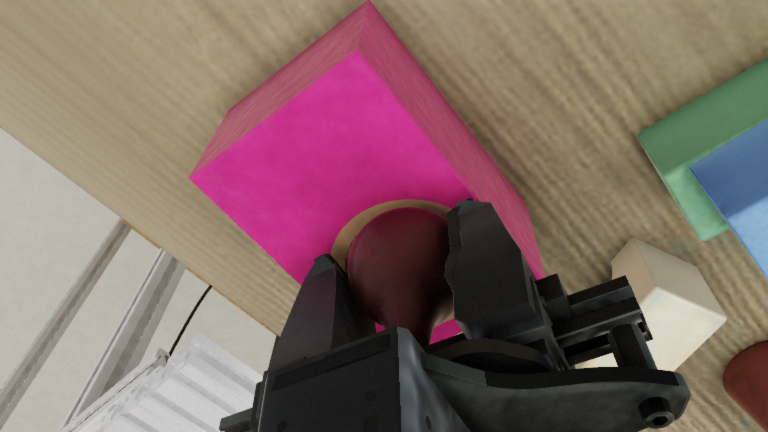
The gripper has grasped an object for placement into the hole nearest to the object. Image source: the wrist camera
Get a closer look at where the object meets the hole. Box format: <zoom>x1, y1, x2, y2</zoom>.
<zoom>290, 100, 580, 390</zoom>
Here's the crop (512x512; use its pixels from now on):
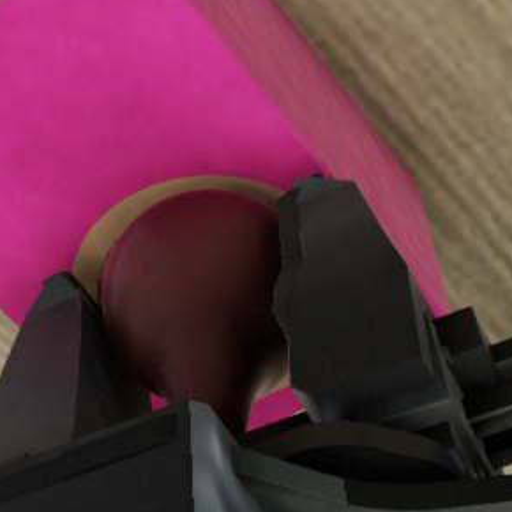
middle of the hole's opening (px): [211, 296]
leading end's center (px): [210, 263]
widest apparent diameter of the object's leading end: 186 px
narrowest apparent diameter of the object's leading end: 152 px
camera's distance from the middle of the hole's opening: 19.2 cm
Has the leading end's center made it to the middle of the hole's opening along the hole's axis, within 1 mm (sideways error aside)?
no
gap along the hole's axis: 2.9 mm
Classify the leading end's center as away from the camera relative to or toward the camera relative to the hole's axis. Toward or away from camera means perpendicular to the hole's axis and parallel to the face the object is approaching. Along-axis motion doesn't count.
toward
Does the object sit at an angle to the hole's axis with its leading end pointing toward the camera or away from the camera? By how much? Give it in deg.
1° away
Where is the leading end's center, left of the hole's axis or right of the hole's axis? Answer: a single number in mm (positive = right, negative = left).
-0.3
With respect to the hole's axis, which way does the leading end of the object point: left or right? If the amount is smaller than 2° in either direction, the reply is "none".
none
